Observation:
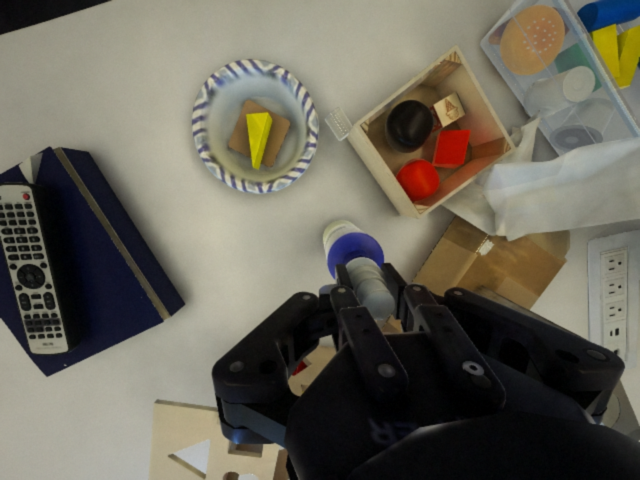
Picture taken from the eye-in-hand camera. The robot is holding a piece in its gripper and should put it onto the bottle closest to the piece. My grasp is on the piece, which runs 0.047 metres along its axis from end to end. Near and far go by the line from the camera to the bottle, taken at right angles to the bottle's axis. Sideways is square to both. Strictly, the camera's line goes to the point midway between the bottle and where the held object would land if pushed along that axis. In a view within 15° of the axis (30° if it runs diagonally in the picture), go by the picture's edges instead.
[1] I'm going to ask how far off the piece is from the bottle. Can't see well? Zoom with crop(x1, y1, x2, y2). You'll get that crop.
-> crop(320, 220, 420, 320)
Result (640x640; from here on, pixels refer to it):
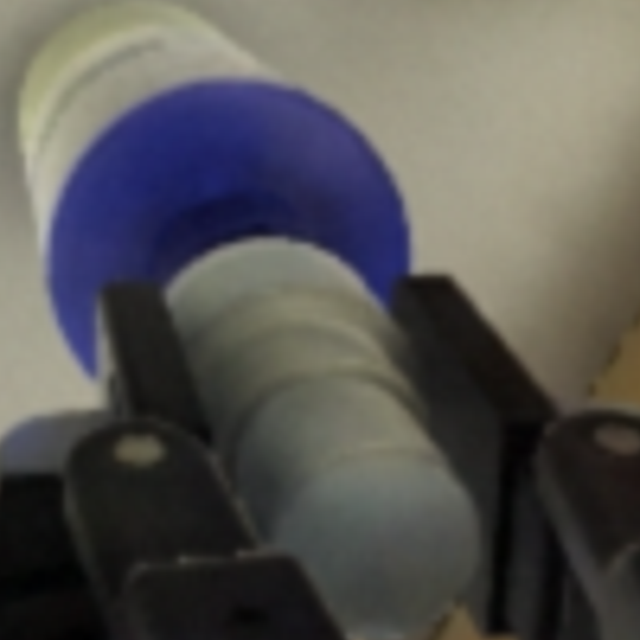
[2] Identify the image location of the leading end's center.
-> (263, 356)
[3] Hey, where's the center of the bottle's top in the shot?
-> (252, 300)
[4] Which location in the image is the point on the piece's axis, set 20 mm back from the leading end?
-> (301, 421)
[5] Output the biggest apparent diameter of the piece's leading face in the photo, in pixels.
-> 245
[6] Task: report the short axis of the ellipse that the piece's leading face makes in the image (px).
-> 232
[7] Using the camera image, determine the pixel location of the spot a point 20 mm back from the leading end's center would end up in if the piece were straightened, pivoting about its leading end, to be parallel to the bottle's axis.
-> (300, 422)
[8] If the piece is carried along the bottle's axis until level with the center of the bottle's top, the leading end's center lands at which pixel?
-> (230, 299)
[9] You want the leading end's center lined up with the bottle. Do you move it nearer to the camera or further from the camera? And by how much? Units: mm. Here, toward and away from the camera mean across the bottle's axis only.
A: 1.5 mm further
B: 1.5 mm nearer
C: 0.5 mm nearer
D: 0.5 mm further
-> A
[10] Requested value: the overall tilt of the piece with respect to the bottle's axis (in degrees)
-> 0
